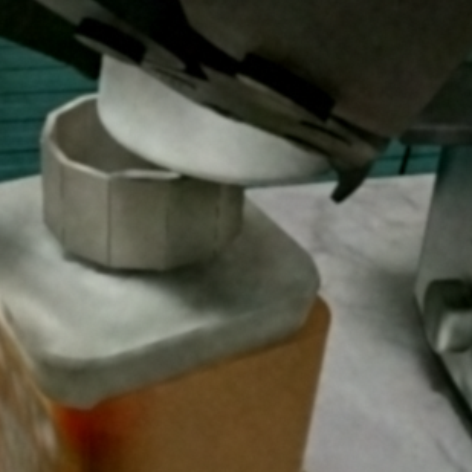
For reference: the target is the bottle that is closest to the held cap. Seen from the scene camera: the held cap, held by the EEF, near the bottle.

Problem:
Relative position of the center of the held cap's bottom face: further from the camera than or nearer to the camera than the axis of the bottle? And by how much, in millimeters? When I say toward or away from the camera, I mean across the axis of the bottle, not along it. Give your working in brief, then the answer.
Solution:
Bottom at [227, 126], bottle at [146, 131]
Gap along the axis ≈ 8.2 mm
Pushed straight on, it lands at [224, 170]
Its miss has a component of 34.6 px nearer to the camera
Scale that way ≈ 2.7 px/mm
Offset = 34.6 / 2.7 = 12.8 mm
=> nearer, 12.8 mm

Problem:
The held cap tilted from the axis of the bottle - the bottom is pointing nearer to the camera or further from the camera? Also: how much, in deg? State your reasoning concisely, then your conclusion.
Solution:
If it were straight, the held cap would be seen about 64° from end-on
It's seen about 66° from end-on
Its upper end leans 66 - 64 = 2° further from the camera, so its bottom points nearer to the camera
=> nearer, 2°

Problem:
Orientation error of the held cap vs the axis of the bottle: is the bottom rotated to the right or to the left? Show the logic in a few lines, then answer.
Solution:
Bottom at [227, 126]
10 mm back along its center line: [237, 69]
If it were straight, that would be at [231, 69]
The difference has a component of 5.6 px to the right
At about 6.33 px/mm, that's 5.6 / 6.33 = 0.9 mm
Its upper end leans asin(0.9 / 10) = 5° that way, so its bottom points to the left
=> left

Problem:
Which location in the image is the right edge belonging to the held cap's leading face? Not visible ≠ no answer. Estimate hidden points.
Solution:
[354, 143]

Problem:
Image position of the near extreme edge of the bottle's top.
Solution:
[140, 183]

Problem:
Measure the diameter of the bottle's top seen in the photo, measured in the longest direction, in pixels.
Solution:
207 px

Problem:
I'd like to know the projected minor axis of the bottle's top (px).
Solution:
93 px

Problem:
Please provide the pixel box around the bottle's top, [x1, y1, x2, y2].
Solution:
[41, 89, 248, 182]

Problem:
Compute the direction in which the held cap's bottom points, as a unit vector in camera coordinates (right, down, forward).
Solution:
[-0.16, 0.87, 0.47]

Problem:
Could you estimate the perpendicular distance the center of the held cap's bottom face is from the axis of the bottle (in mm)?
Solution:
18.7 mm
